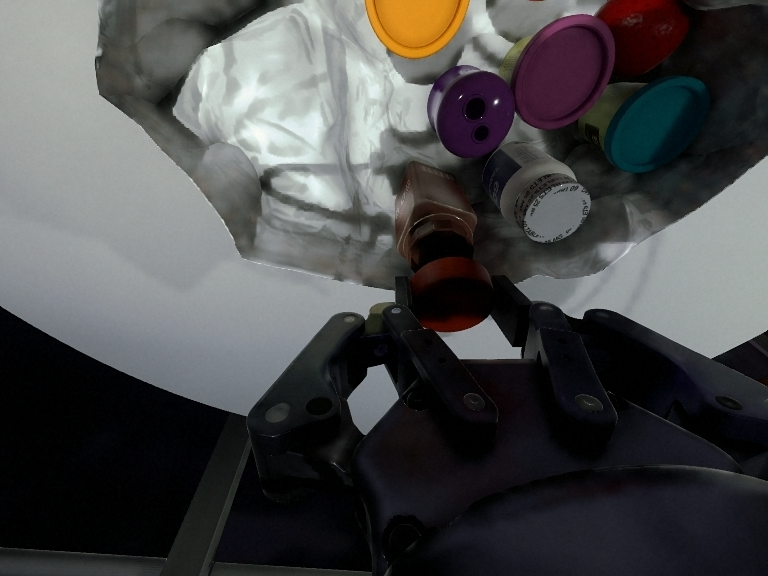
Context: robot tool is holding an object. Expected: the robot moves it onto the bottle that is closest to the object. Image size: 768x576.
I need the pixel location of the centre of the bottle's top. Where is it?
[440, 257]
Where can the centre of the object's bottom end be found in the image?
[448, 288]
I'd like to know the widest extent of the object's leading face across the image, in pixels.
83
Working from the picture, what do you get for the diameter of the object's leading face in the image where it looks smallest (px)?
57
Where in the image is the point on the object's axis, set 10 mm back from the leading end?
[451, 301]
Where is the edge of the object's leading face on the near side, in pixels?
[440, 257]
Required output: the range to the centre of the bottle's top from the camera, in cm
17.8 cm
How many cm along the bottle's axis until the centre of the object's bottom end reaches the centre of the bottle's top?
1.9 cm
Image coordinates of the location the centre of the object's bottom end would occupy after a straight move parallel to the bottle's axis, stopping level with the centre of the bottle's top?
[443, 267]
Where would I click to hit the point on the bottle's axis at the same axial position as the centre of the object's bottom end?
[445, 277]
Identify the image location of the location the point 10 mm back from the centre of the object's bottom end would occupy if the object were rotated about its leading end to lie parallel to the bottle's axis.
[451, 300]
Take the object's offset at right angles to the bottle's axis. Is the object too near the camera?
No
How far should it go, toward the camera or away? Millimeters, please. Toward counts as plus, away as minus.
+8 mm
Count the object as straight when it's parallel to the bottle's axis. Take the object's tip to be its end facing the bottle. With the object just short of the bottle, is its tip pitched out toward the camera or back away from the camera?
Out toward the camera
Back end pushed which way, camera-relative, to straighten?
Toward the camera.
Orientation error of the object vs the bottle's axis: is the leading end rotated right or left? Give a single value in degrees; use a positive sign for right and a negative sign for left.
+2
